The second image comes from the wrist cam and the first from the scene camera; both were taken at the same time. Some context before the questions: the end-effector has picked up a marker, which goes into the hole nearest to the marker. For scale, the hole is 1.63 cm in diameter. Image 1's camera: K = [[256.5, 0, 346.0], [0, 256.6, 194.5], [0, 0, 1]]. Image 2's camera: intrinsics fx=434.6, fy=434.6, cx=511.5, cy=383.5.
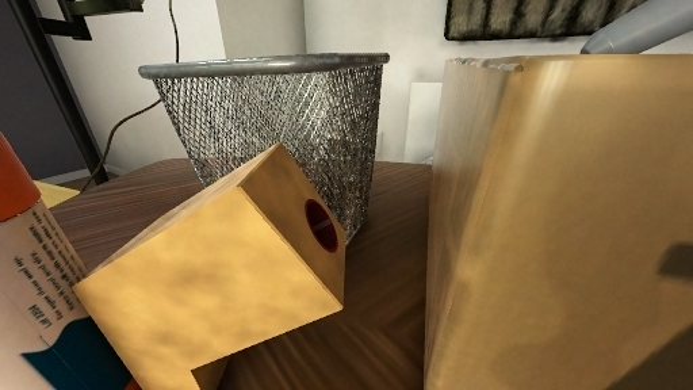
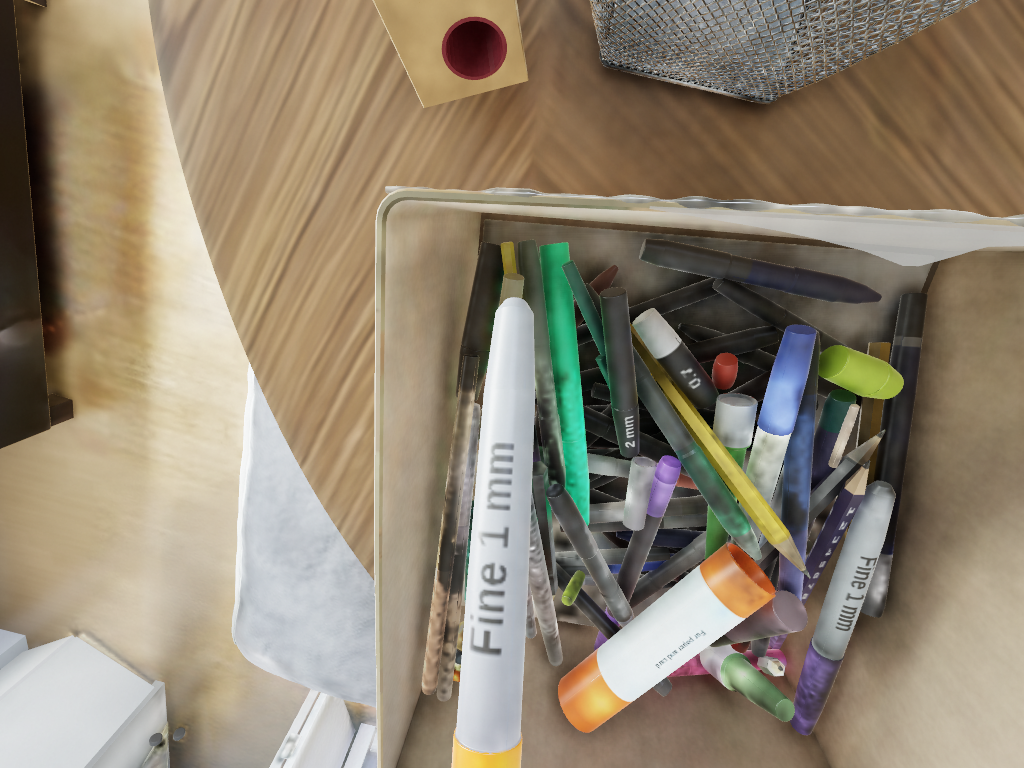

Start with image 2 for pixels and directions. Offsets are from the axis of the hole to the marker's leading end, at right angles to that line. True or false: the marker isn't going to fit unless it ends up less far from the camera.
False

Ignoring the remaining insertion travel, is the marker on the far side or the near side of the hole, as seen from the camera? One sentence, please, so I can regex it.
It is on the near side.

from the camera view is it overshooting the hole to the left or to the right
to the right

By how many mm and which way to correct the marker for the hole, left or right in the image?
2.8 mm left

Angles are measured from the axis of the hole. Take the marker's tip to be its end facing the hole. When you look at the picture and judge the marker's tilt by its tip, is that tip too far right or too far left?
The tip is too far right.

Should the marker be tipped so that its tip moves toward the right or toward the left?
Its tip should move toward the left.
